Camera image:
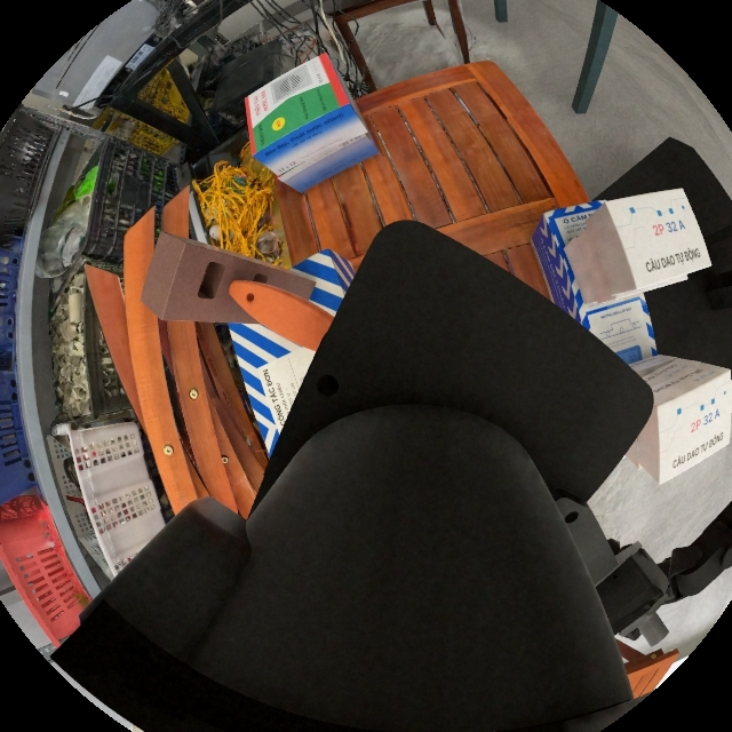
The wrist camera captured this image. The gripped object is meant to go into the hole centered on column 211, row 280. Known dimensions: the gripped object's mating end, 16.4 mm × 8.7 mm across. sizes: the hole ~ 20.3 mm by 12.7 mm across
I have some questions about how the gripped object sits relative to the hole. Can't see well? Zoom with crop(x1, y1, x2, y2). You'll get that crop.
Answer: crop(170, 190, 360, 380)
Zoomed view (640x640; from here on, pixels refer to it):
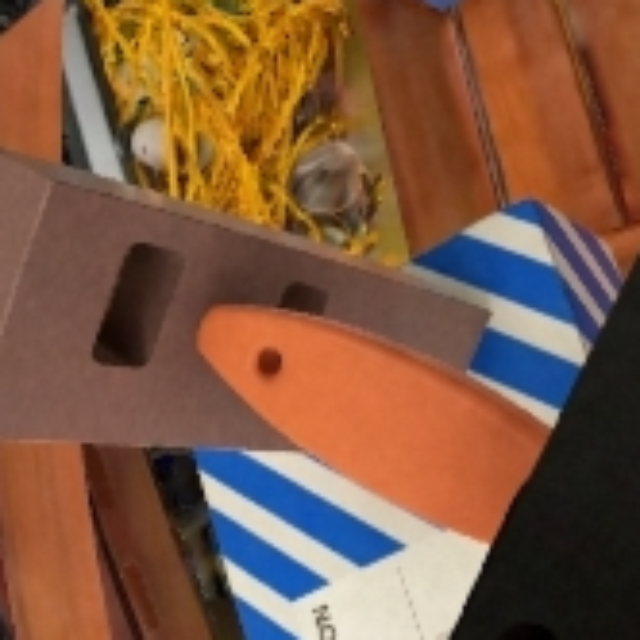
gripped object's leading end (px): (209, 323)
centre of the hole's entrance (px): (138, 307)
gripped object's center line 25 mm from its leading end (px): (327, 385)
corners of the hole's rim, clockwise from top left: (130, 239), (188, 253), (146, 369), (87, 363)
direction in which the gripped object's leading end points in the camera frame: [-0.88, -0.47, 0.02]
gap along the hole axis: 3 mm
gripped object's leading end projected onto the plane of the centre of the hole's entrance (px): (200, 318)

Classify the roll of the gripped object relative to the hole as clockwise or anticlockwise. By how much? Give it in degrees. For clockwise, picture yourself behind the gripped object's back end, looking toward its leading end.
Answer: 4° anticlockwise

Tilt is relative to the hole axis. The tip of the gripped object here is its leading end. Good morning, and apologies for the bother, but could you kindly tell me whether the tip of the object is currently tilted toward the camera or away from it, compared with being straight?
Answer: Toward

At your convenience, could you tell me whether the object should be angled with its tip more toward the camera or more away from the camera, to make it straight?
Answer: Away

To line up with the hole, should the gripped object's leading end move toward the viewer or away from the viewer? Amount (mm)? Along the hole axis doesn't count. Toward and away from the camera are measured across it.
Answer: 14 mm toward

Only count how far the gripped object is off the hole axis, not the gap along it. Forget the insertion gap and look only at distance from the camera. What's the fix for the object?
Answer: Move it toward the camera.
